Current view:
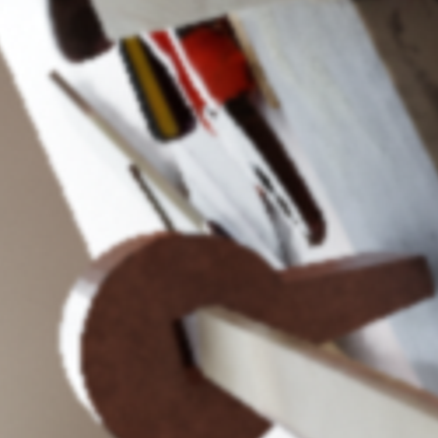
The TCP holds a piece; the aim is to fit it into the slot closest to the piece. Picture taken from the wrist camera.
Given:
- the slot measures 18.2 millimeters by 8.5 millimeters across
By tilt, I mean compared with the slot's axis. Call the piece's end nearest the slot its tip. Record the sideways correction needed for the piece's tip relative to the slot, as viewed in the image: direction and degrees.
Left, 2°

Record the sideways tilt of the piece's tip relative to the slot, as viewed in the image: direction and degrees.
Right, 2°

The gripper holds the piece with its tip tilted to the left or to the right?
The tip is tilted to the right.

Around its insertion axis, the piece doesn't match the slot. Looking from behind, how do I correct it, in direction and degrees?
Counter-clockwise by 10°

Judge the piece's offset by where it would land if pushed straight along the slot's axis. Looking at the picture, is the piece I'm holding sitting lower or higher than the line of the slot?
higher

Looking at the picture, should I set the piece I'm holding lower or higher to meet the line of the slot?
lower

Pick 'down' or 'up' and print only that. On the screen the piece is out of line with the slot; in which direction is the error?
up
